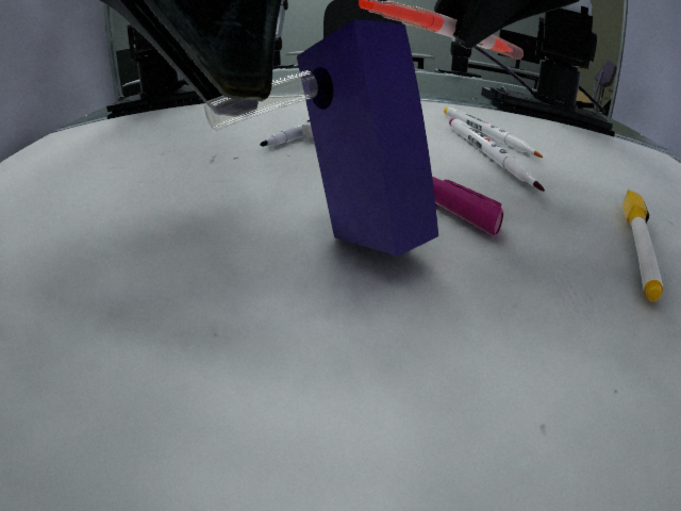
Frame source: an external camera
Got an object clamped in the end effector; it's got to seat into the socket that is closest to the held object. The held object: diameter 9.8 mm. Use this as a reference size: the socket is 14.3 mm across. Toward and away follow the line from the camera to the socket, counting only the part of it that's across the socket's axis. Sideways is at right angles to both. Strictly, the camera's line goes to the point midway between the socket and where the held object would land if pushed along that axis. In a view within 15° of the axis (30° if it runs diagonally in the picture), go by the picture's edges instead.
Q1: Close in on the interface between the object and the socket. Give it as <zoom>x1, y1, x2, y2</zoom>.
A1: <zoom>210, 0, 400, 190</zoom>
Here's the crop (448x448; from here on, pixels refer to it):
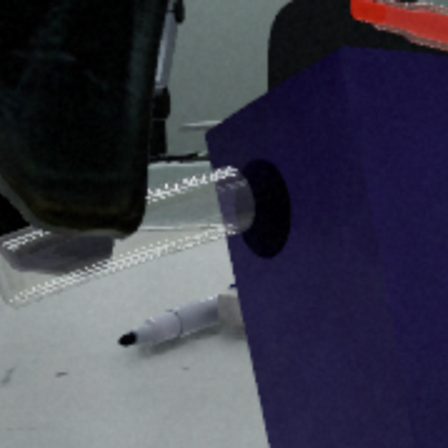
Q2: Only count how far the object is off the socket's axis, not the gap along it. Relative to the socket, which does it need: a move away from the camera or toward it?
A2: toward
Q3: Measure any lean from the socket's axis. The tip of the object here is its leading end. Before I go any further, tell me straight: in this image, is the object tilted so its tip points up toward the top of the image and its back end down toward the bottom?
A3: Yes
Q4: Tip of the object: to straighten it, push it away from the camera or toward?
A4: Toward
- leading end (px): [233, 199]
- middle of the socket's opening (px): [261, 208]
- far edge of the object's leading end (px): [214, 202]
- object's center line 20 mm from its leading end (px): [107, 237]
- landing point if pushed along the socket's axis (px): [244, 198]
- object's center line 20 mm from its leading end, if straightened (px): [100, 218]
